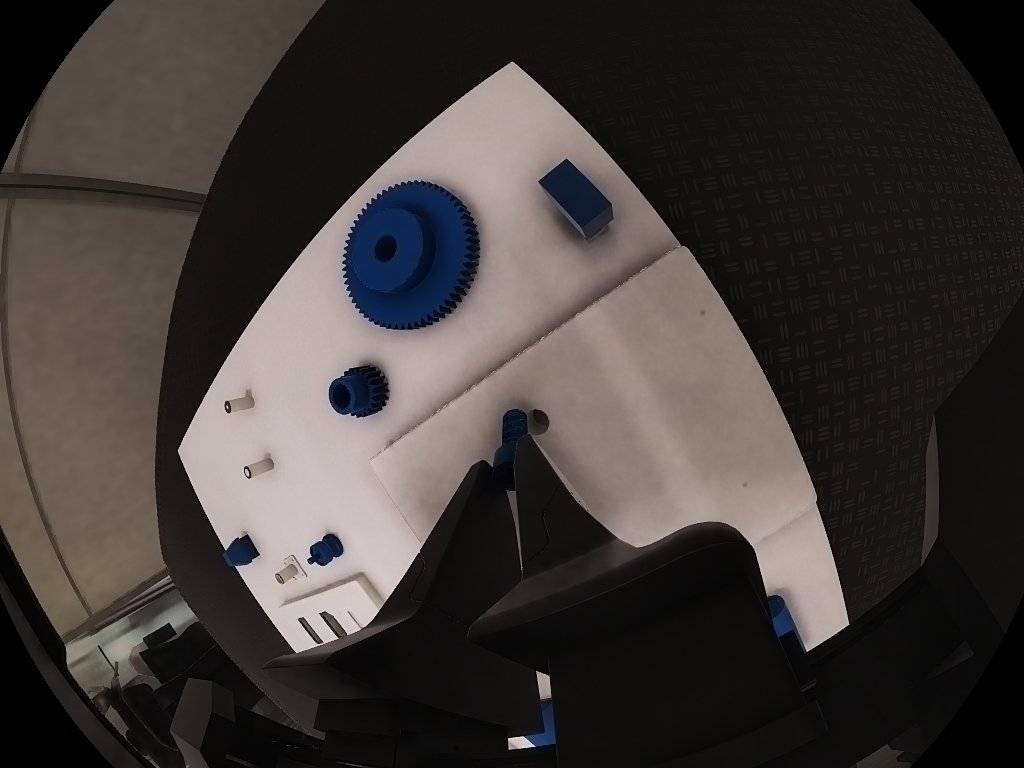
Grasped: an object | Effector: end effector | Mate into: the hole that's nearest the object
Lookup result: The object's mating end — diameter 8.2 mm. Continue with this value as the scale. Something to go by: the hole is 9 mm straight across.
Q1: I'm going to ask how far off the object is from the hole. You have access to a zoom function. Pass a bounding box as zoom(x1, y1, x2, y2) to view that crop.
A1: zoom(470, 370, 570, 470)
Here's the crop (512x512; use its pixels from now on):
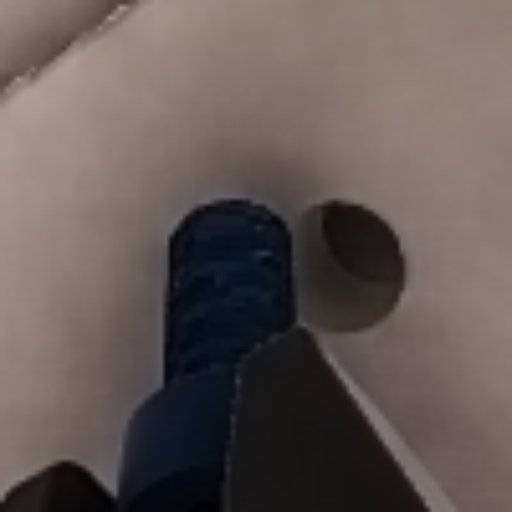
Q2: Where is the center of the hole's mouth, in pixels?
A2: (338, 268)
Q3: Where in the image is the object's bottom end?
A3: (230, 246)
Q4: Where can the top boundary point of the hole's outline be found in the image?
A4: (339, 202)
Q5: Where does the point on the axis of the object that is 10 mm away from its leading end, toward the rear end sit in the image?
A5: (230, 341)
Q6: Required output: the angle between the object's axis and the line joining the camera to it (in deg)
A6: 36°
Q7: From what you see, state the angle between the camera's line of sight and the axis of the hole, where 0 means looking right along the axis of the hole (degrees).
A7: 19°
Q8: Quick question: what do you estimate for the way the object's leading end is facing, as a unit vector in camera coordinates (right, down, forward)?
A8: [0.00, -0.52, 0.86]
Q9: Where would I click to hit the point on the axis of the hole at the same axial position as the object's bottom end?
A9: (326, 280)
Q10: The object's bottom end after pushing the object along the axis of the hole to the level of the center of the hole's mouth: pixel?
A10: (244, 235)
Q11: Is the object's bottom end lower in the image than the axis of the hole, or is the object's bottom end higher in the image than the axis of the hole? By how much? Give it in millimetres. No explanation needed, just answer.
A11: Higher, 2 mm
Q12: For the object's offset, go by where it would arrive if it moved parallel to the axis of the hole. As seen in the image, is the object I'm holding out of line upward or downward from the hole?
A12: upward
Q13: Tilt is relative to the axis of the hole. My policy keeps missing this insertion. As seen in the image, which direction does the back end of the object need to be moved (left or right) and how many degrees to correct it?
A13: Left, 15 degrees
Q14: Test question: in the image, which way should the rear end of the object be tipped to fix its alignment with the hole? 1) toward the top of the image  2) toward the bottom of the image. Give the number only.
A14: 1
